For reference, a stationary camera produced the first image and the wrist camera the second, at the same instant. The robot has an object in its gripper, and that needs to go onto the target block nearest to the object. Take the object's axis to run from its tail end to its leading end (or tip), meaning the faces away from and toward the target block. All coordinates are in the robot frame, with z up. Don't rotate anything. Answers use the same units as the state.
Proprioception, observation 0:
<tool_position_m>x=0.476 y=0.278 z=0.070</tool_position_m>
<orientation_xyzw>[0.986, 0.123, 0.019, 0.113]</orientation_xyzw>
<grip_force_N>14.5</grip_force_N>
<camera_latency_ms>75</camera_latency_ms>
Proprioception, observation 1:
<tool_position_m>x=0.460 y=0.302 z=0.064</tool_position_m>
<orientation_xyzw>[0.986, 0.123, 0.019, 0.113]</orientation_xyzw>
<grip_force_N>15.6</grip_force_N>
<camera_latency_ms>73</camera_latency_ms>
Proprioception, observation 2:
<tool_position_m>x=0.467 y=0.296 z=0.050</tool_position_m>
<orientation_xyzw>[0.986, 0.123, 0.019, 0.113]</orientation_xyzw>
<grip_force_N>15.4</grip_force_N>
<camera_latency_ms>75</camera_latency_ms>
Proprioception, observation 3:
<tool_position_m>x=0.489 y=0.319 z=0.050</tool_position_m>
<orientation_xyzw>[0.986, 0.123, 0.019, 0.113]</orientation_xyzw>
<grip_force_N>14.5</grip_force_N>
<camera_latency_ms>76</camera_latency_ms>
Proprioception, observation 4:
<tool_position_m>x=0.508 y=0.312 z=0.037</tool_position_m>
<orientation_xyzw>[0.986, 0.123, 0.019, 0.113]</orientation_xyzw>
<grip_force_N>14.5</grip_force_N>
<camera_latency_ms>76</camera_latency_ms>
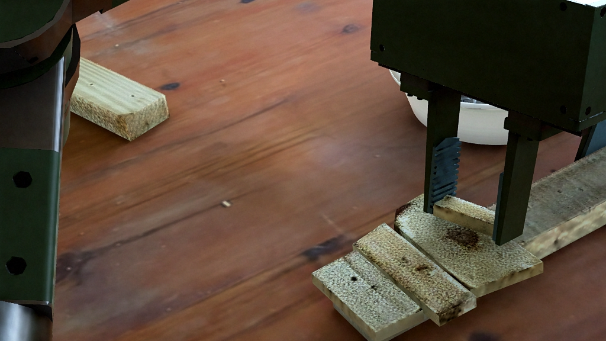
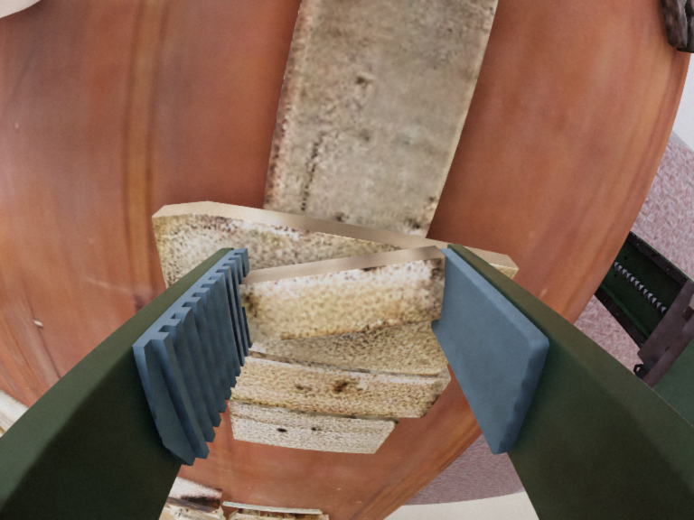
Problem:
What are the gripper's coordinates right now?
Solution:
x=0.508 y=0.312 z=0.037

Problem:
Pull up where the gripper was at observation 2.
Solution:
x=0.467 y=0.296 z=0.050

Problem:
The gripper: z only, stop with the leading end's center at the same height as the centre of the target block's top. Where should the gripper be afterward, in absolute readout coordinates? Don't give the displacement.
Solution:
x=0.508 y=0.312 z=0.031
